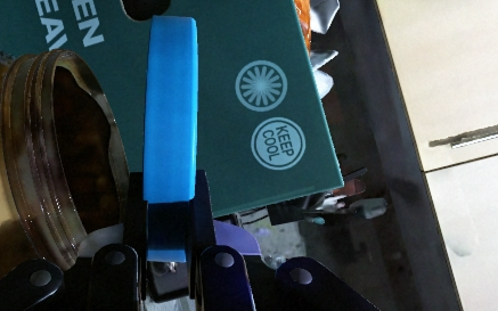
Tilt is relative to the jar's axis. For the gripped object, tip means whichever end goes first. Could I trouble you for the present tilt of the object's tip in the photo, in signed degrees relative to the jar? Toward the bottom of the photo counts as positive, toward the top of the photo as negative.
-17°

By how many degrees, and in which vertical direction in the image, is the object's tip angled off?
17° up

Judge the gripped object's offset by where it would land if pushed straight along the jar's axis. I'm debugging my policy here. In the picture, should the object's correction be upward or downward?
Downward

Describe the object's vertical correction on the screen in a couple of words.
Move it down

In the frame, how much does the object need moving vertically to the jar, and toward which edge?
1.9 mm, toward the bottom edge

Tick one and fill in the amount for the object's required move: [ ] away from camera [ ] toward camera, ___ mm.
Toward camera, 10.6 mm

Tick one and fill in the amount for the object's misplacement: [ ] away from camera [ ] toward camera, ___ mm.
Away from camera, 10.6 mm

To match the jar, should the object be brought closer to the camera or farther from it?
Closer

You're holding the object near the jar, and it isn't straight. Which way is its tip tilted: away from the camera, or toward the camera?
toward

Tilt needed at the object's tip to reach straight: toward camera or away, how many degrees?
Away, 7°

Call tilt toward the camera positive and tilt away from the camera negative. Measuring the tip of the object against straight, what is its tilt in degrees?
+7°
